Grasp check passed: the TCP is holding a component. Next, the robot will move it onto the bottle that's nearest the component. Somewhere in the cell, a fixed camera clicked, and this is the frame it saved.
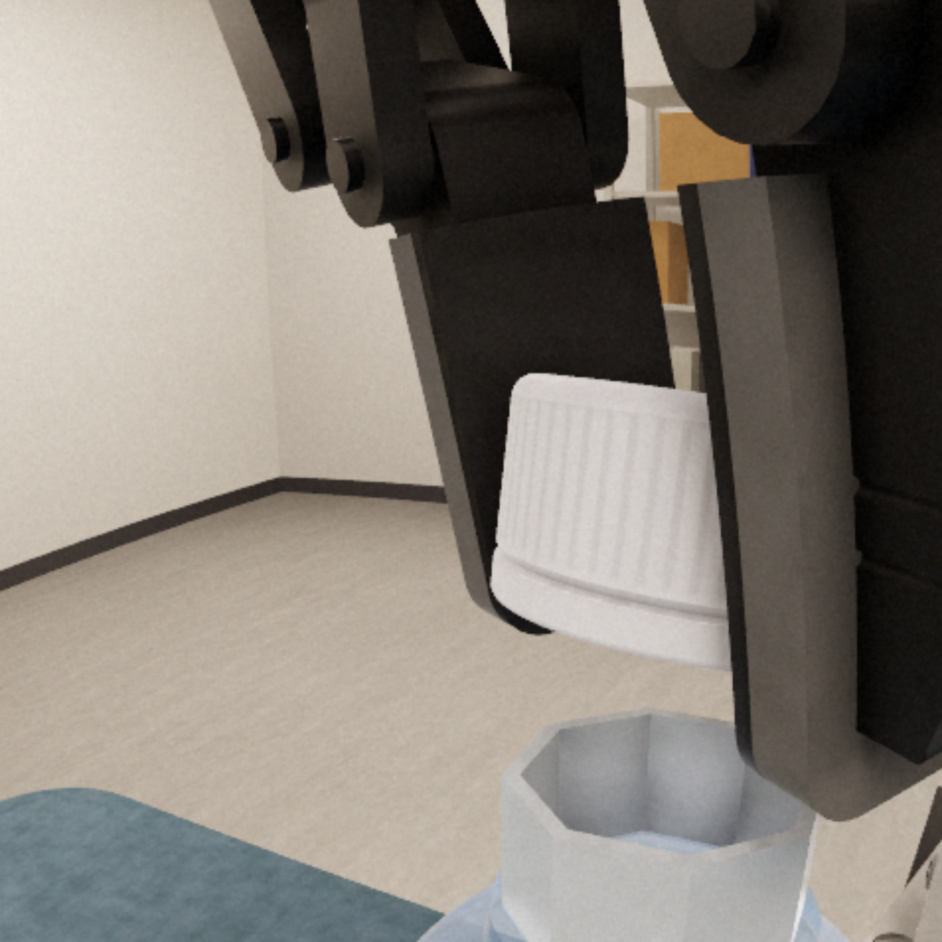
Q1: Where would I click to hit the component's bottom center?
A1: (699, 611)

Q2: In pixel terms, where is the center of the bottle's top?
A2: (667, 774)

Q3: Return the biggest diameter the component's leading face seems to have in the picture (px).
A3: 418 px

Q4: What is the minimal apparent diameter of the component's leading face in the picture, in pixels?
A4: 93 px

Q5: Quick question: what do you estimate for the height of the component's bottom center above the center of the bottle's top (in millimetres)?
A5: 13.8 mm

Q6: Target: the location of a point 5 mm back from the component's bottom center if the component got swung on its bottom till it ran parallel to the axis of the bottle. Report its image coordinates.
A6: (702, 550)

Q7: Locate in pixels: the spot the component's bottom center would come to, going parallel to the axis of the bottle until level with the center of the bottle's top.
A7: (686, 766)

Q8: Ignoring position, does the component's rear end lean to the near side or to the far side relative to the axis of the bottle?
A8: Far side

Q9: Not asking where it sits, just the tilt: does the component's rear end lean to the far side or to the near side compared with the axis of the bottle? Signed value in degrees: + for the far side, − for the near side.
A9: 5

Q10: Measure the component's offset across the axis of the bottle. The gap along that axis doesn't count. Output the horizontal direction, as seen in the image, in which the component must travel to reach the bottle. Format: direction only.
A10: left

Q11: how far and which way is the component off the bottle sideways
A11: 1.5 mm right

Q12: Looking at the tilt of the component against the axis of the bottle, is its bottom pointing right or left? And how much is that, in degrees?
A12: Left, 5°

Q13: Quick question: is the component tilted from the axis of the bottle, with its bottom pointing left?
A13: Yes

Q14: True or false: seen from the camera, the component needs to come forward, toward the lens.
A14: True

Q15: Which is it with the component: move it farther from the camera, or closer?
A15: Move it closer to the camera, 1.8 mm.
